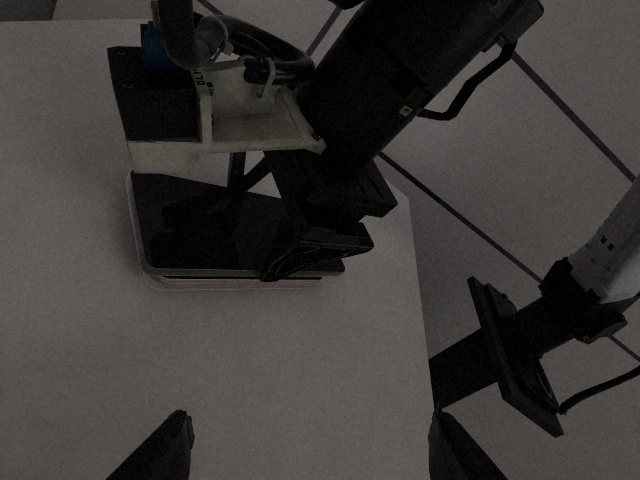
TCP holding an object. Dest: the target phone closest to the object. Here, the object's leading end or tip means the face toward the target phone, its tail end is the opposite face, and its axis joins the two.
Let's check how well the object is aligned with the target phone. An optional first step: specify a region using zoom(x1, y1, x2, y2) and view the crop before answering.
zoom(40, 10, 400, 370)
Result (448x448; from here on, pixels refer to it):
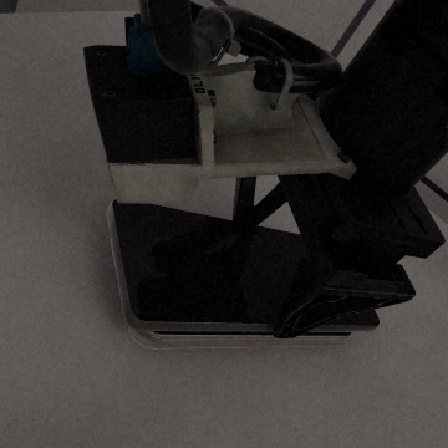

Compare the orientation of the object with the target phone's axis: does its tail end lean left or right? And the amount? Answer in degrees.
Right, 2 degrees

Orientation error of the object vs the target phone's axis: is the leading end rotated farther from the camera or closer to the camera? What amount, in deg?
Farther, 4 degrees

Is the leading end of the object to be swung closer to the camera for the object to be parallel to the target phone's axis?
Yes

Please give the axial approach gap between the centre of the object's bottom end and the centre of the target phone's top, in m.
0.0085 m

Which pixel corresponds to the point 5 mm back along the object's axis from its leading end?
(265, 274)

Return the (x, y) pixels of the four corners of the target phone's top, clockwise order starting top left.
(116, 223), (318, 259), (357, 336), (142, 335)

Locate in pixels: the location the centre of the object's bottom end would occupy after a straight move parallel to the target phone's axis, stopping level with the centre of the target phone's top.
(253, 288)

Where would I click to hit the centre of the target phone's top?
(252, 287)

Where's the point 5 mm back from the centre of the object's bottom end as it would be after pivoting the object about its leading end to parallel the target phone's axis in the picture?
(265, 274)

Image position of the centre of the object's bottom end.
(261, 279)

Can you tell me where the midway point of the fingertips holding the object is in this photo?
(260, 276)
